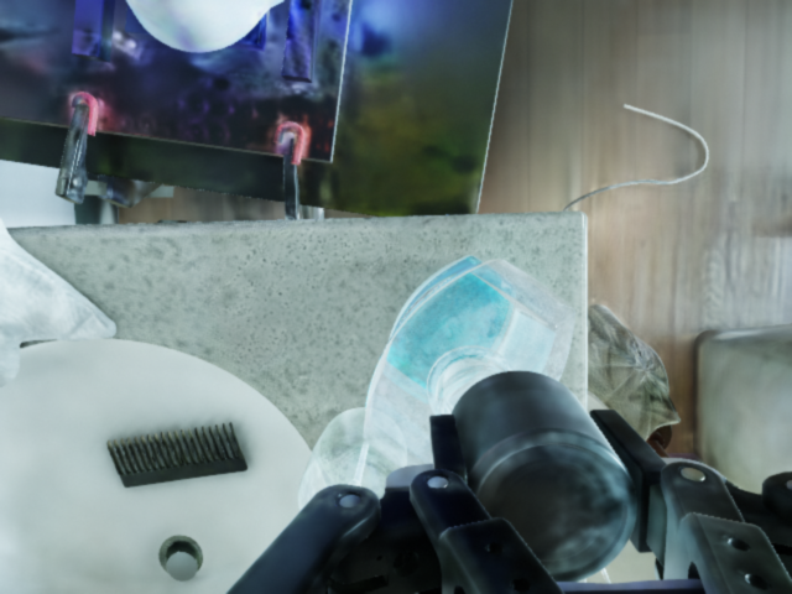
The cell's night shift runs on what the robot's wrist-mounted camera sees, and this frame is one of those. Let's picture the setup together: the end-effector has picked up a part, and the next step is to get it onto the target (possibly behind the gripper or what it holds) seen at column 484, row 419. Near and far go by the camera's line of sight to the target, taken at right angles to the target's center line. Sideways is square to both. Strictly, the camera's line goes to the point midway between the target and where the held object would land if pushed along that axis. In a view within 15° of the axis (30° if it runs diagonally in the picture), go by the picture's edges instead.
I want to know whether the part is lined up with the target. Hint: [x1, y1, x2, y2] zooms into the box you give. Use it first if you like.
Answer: [390, 330, 650, 590]
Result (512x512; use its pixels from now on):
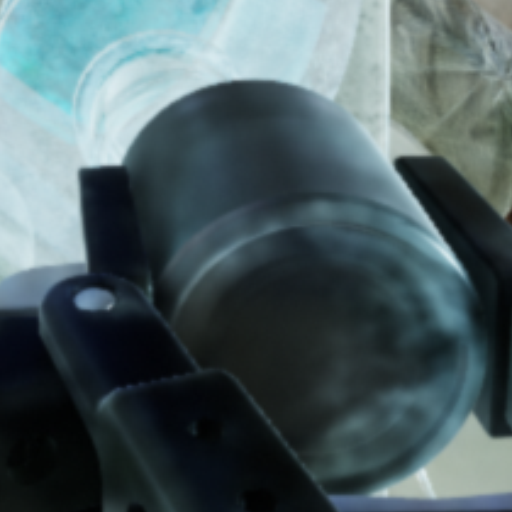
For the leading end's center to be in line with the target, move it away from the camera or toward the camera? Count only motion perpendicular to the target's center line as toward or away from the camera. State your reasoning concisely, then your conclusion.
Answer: Leading end at [251, 205], target at [187, 175]
Gap along the axis ≈ 42.6 mm
Pushed straight on, it lands at [210, 130]
Its miss has a component of 31.0 px toward the camera
Scale that way ≈ 5.04 px/mm
Offset = 31.0 / 5.04 = 6.2 mm
Final answer: away
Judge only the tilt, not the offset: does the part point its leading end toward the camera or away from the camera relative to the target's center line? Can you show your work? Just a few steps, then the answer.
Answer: If it were straight, the part would be seen about 22° from end-on
It's seen about 27° from end-on
Its tail end leans 27 - 22 = 5° away from the camera, so its leading end points toward the camera
Final answer: toward
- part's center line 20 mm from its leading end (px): [278, 268]
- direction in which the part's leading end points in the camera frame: [0.03, -0.19, 0.98]
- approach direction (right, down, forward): [0.03, -0.09, 1.00]
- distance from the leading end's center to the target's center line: 9.9 mm
